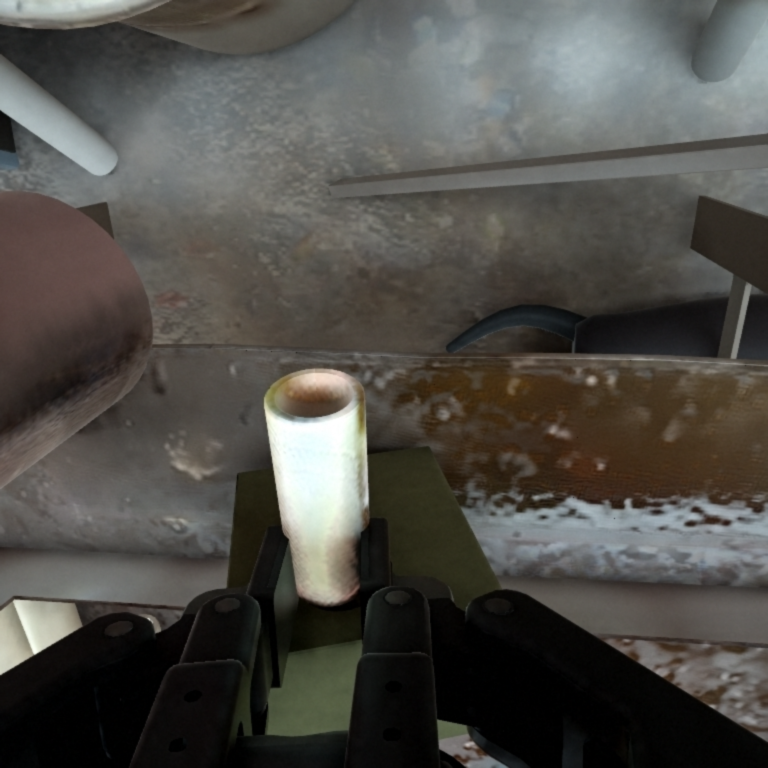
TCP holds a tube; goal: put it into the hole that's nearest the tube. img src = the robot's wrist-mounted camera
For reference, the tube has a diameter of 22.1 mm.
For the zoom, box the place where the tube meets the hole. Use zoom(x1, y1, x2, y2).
zoom(150, 330, 550, 730)
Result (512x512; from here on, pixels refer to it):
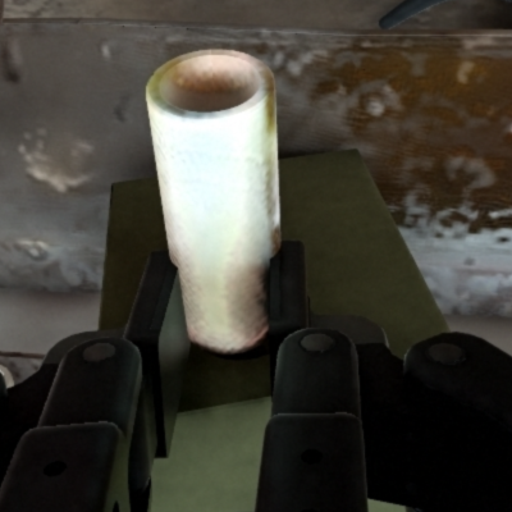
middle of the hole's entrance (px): [246, 320]
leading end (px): [231, 311]
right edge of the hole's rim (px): [300, 311]
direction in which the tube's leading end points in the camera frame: [0.01, 0.83, 0.55]
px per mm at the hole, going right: 4.7
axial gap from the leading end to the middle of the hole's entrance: 3.0 mm
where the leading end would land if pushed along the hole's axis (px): [232, 322]
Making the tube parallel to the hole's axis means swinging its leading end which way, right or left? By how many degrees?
1 deg right
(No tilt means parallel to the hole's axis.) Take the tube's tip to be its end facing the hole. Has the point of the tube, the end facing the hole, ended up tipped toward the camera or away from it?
Away from it
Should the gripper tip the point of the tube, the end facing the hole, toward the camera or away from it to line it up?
Toward the camera
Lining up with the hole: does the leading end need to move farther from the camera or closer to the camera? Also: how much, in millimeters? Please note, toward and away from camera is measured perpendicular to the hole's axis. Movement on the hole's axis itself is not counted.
0.2 mm farther
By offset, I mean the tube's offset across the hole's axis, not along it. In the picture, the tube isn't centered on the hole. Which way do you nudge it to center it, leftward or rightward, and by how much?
Rightward, 2.9 mm
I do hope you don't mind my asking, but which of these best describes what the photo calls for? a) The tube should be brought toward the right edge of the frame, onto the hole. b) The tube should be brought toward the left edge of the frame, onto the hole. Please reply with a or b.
a
